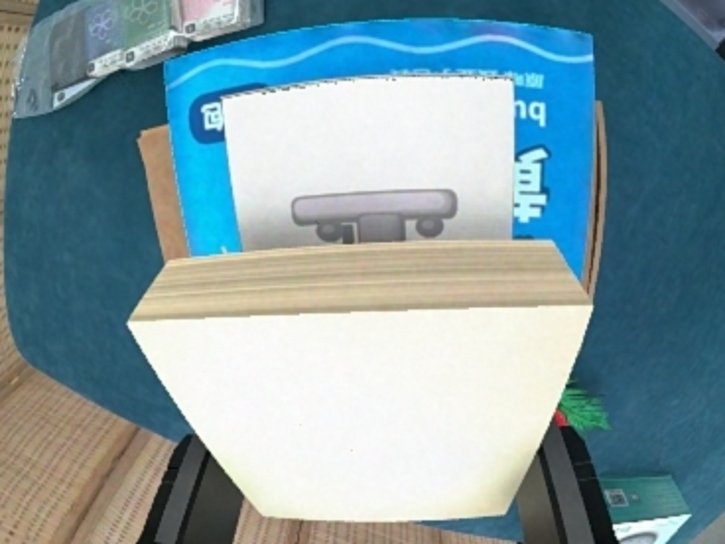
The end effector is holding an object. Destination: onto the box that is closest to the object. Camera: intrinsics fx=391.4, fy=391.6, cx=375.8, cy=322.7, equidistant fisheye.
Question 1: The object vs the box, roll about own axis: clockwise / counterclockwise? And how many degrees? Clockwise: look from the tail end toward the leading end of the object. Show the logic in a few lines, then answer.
Across its leading end, its midline runs from [228, 389] to [521, 380]
Matched to the box, that would run from [227, 387] to [521, 382]
So it's rolled about 1° counterclockwise
Answer: Counterclockwise, 1°
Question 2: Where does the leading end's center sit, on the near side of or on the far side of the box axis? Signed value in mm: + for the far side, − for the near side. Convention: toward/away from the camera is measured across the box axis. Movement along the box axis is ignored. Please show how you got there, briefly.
Leading end at [369, 388], box at [377, 303]
Gap along the axis ≈ 17.9 mm
Pushed straight on, it lands at [373, 348]
Its miss has a component of 44.6 px to the far side
Scale that way ≈ 3.43 px/mm
Offset = 44.6 / 3.43 = 13.0 mm
Answer: 13.0
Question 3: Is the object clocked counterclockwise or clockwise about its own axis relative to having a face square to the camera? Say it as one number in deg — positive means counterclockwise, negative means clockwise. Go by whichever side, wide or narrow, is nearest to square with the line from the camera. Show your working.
Across its leading end, its midline runs from [228, 389] to [521, 380]
Square to the camera, that would run from [222, 376] to [516, 393]
So it's rolled about 8° counterclockwise
Answer: 8
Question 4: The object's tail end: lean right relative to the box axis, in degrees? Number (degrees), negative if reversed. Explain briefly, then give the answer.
Leading end at [369, 388]
10 mm back along its center line: [367, 424]
If it were straight, that would be at [366, 416]
The difference has a component of 1.4 px right
At about 4.8 px/mm, that's 1.4 / 4.8 = 0.3 mm
Its tail end leans asin(0.3 / 10) = 2° that way, so its leading end points left
Answer: 2
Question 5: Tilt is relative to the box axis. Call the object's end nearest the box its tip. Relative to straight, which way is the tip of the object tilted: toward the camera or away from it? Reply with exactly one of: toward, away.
toward
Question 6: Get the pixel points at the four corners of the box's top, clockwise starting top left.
[218, 95], [515, 74], [489, 453], [287, 456]
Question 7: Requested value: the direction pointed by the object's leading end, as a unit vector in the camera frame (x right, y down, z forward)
[0.03, -0.65, 0.76]
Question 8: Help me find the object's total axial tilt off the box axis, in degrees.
14°
